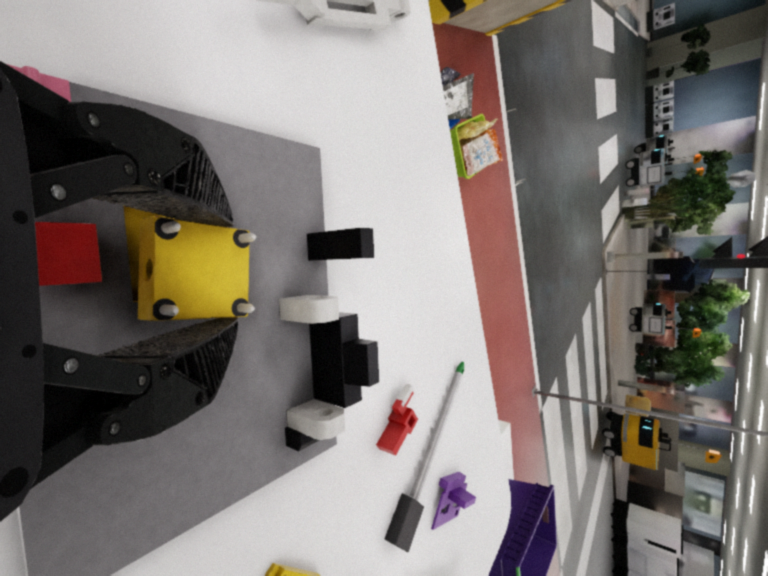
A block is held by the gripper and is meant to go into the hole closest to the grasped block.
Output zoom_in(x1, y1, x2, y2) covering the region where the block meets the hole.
zoom_in(20, 180, 260, 420)
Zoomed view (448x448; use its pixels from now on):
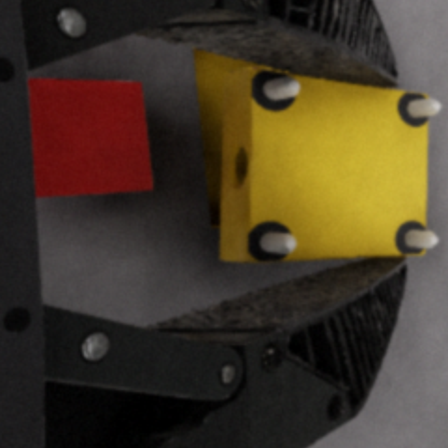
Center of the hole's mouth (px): (299, 136)
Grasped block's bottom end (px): (315, 171)
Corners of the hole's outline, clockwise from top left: (190, 42), (375, 56), (388, 211), (210, 231)
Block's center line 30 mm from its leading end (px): (369, 169)
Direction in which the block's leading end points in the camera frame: [-0.78, -0.01, 0.62]
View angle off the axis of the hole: 22 degrees
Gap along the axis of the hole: 8.8 mm
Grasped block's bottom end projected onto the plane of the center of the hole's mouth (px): (301, 171)
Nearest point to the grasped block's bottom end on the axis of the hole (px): (313, 134)

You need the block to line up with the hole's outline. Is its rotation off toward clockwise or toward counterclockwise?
It's off toward clockwise.

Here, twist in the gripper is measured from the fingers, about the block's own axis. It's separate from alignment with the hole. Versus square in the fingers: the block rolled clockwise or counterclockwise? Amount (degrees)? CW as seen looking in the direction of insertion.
Clockwise, 4 degrees
